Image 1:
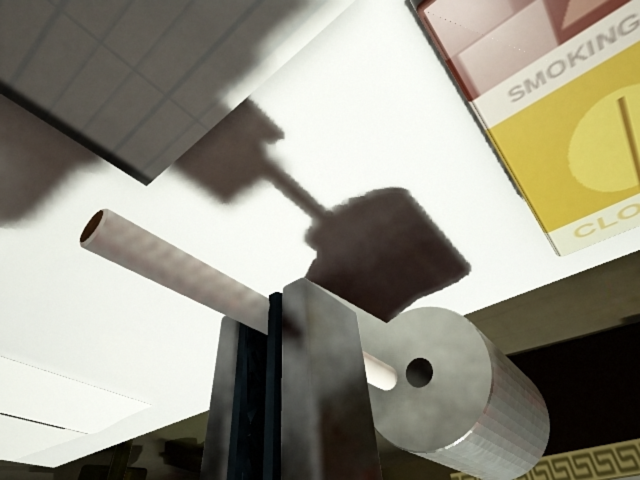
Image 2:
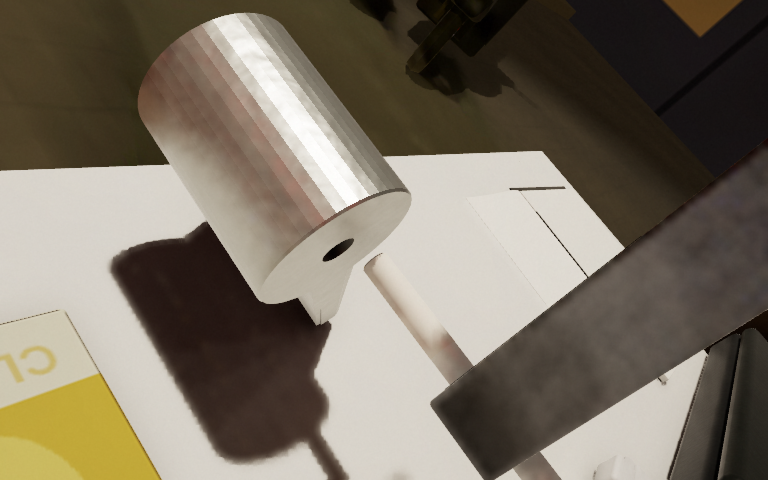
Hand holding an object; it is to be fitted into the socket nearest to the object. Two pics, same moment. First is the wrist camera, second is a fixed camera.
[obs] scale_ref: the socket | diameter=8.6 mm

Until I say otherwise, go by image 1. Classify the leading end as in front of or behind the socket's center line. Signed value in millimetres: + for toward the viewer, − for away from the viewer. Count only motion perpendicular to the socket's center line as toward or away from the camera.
-4.5
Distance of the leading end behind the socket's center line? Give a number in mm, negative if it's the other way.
4.5
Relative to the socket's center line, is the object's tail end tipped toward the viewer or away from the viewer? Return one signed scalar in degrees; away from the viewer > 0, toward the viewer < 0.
-2
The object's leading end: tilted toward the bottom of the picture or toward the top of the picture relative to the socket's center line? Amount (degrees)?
up, 1°
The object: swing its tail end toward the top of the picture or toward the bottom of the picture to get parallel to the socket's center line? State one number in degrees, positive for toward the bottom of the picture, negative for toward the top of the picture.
-1
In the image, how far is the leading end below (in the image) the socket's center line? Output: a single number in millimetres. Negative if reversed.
6.2
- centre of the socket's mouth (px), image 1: (419, 372)
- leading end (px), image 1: (387, 378)
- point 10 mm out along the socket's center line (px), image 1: (402, 361)
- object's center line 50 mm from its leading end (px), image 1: (267, 317)
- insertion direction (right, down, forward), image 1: [0.62, 0.50, 0.60]
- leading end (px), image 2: (374, 260)
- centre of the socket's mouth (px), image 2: (338, 250)
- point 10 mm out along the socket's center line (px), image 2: (363, 285)
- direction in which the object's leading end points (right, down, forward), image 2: [-0.59, -0.76, 0.27]
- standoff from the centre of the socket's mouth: 5.7 mm
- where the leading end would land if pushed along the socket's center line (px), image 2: (360, 242)
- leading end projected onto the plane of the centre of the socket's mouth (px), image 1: (397, 384)
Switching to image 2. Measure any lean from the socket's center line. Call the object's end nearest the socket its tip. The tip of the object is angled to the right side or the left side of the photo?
It is angled to the left side.
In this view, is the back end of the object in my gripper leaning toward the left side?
No
